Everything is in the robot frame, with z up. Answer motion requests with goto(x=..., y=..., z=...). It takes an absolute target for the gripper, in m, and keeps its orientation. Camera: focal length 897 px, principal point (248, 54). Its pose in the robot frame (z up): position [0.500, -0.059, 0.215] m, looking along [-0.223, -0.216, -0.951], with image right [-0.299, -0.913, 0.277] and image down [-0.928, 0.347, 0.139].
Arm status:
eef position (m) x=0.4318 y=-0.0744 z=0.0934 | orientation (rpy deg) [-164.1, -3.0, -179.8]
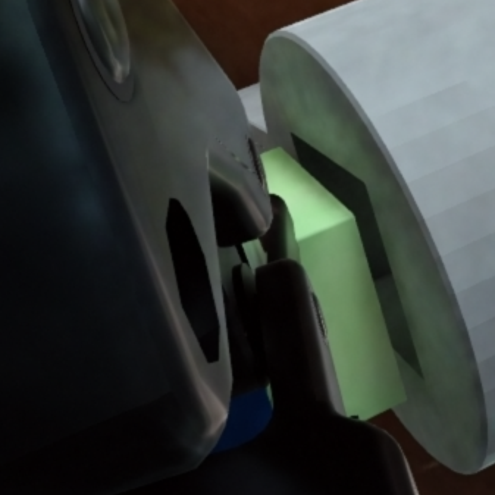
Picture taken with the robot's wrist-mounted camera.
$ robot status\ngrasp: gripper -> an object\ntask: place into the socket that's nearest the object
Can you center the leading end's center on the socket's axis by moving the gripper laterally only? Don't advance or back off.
goto(x=0.4334, y=-0.0744, z=0.0926)
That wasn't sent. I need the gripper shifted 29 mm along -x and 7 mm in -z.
goto(x=0.4028, y=-0.0744, z=0.0864)
